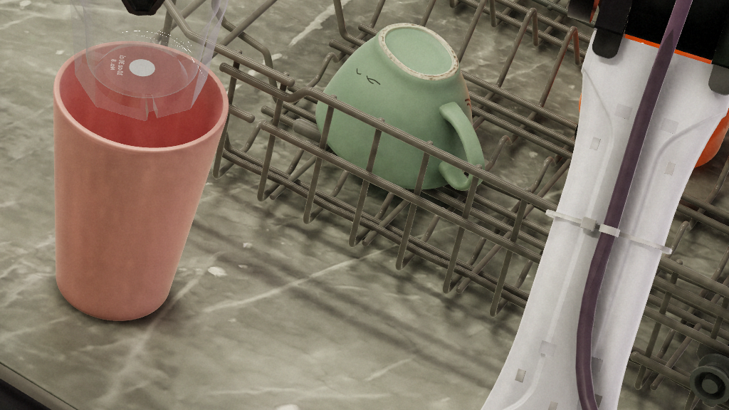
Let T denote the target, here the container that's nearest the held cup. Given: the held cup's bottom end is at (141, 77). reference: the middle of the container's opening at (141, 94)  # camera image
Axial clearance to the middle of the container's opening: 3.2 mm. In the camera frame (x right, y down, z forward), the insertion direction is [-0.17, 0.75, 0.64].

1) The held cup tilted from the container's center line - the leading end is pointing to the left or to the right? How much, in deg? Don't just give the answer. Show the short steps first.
Leading end at (141, 77)
30 mm back along its center line: (145, 31)
If it were straight, that would be at (148, 29)
The difference has a component of 2.5 px to the left
At about 2.03 px/mm, that's 2.5 / 2.03 = 1.2 mm
Its top leans asin(1.2 / 30) = 2° that way, so its leading end points to the right
Answer: 2° right
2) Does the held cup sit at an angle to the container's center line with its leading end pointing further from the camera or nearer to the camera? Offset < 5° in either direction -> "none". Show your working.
If it were straight, the held cup would be seen about 52° from end-on
It's seen about 49° from end-on
Its top leans 52 - 49 = 3° nearer to the camera, so its leading end points further from the camera
Answer: none
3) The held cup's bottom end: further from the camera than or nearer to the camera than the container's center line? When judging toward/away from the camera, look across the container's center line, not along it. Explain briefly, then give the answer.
Leading end at (141, 77), container at (141, 94)
Gap along the axis ≈ 3.2 mm
Pushed straight in, it lands at (140, 82)
Its miss has a component of 12.0 px further from the camera
Scale that way ≈ 1.23 px/mm
Offset = 12.0 / 1.23 = 9.8 mm
Answer: further
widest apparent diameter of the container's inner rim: 165 px
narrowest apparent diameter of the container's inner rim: 101 px
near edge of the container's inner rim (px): (133, 146)
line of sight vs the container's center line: 52°
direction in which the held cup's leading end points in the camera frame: [-0.13, 0.72, 0.68]
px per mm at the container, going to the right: 2.0
